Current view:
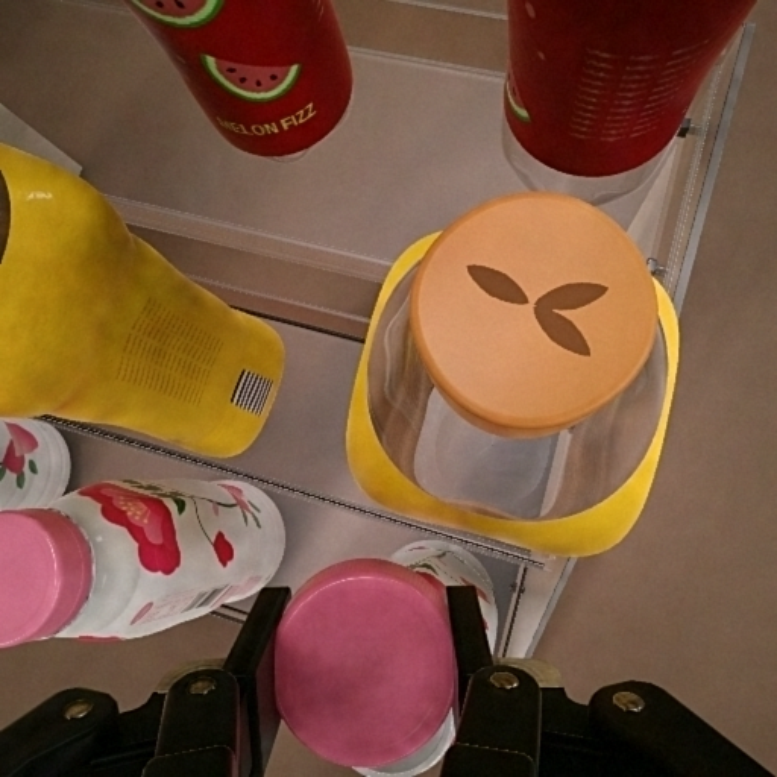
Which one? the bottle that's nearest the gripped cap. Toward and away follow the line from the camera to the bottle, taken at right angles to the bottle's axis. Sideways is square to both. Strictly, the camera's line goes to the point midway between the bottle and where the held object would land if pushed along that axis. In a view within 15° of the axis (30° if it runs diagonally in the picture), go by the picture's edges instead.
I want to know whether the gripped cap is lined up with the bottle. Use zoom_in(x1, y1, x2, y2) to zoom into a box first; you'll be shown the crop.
zoom_in(180, 317, 640, 777)
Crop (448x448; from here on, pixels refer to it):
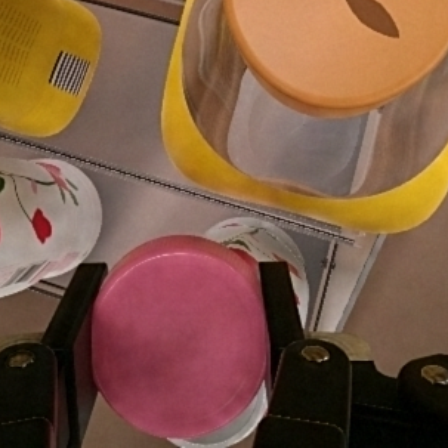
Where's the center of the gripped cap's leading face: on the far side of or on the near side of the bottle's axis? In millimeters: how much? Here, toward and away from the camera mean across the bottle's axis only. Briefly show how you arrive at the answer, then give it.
Leading end at (181, 327), bottle at (201, 383)
Gap along the axis ≈ 35.0 mm
Pushed straight on, it lands at (201, 299)
Its miss has a component of 72.1 px to the near side
Scale that way ≈ 3.72 px/mm
Offset = 72.1 / 3.72 = 19.4 mm
Answer: Near side, 19.4 mm
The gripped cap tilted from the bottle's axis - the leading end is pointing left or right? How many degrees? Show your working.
Leading end at (181, 327)
10 mm back along its center line: (178, 340)
If it were straight, that would be at (173, 338)
The difference has a component of 4.9 px right
At about 4.8 px/mm, that's 4.9 / 4.8 = 1.0 mm
Its rear end leans asin(1.0 / 10) = 6° that way, so its leading end points left
Answer: Left, 6 degrees
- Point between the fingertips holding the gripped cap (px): (184, 299)
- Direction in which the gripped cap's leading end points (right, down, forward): [0.04, 0.12, 0.99]
